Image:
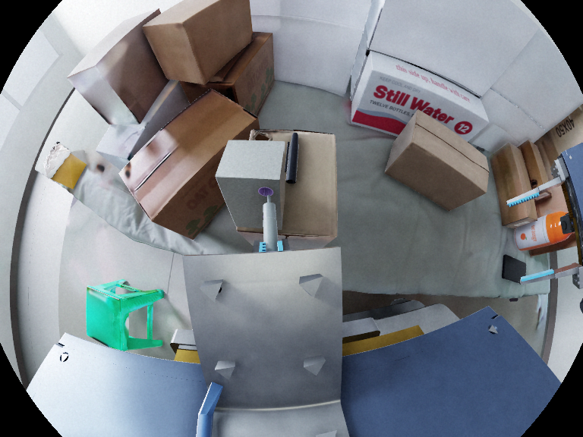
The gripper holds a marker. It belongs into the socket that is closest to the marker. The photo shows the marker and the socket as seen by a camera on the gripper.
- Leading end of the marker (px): (268, 195)
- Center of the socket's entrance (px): (265, 191)
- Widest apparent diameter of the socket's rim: 14 px
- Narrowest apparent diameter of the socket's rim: 8 px
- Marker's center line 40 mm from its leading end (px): (271, 244)
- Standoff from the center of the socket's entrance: 3 mm
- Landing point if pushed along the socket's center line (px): (269, 191)
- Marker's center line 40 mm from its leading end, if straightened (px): (261, 244)
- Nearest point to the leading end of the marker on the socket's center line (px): (265, 195)
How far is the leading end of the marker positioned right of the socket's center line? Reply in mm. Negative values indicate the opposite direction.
3
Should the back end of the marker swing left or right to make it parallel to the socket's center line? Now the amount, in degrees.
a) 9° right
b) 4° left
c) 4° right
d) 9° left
d
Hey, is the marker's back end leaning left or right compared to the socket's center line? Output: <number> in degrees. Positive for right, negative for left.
9
